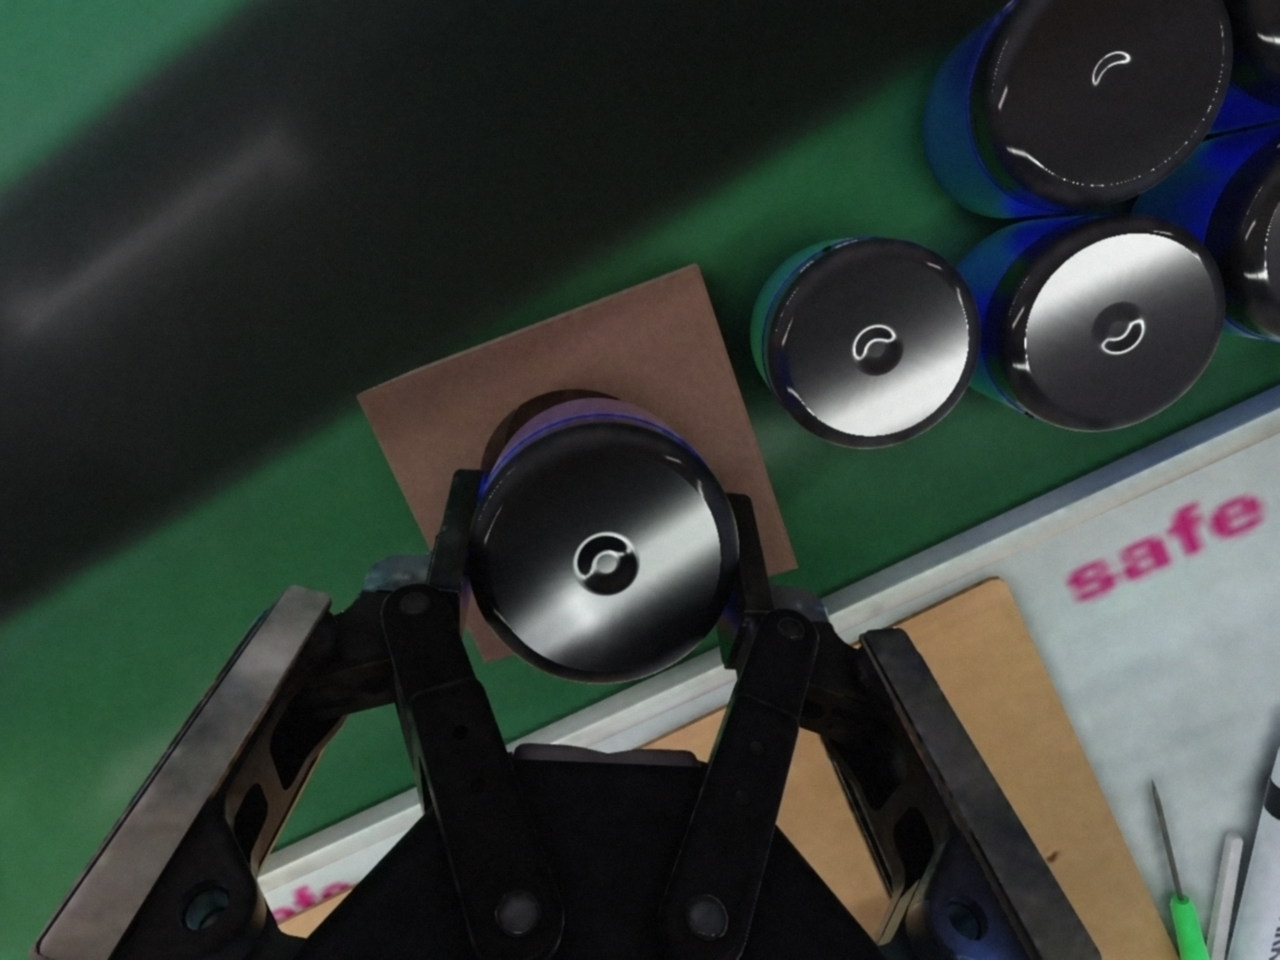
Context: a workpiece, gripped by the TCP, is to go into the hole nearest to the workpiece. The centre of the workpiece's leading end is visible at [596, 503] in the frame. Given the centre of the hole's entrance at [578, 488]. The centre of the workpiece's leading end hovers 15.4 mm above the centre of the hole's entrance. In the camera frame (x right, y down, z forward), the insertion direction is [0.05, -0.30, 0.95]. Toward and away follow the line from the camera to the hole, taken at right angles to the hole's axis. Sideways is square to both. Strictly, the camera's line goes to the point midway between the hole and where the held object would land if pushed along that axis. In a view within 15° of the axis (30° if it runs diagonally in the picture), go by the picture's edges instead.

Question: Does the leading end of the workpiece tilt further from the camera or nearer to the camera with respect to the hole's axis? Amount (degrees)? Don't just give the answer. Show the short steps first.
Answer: Leading end at [596, 503]
50 mm back along its center line: [605, 559]
If it were straight, that would be at [570, 580]
The difference has a component of 30.8 px nearer to the camera
At about 4.27 px/mm, that's 30.8 / 4.27 = 7.2 mm
Its back end leans asin(7.2 / 50) = 8° that way, so its leading end points further from the camera
Final answer: 8 degrees further
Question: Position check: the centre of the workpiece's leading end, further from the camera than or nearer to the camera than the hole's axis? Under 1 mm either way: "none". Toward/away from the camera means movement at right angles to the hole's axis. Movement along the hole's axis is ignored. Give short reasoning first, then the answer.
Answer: Leading end at [596, 503], hole at [578, 488]
Gap along the axis ≈ 15.4 mm
Pushed straight in, it lands at [601, 486]
Its miss has a component of 9.8 px nearer to the camera
Scale that way ≈ 3.14 px/mm
Offset = 9.8 / 3.14 = 3.1 mm
Final answer: nearer
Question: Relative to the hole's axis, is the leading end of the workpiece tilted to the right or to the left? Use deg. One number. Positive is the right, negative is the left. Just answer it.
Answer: -6
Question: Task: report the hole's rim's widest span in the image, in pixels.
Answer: 200
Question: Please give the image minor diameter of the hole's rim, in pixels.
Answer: 187
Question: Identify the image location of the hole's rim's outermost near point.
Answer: [613, 396]
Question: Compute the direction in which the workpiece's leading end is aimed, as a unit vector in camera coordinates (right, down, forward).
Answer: [-0.10, -0.21, 0.97]
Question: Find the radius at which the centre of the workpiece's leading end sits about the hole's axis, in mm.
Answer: 7.1
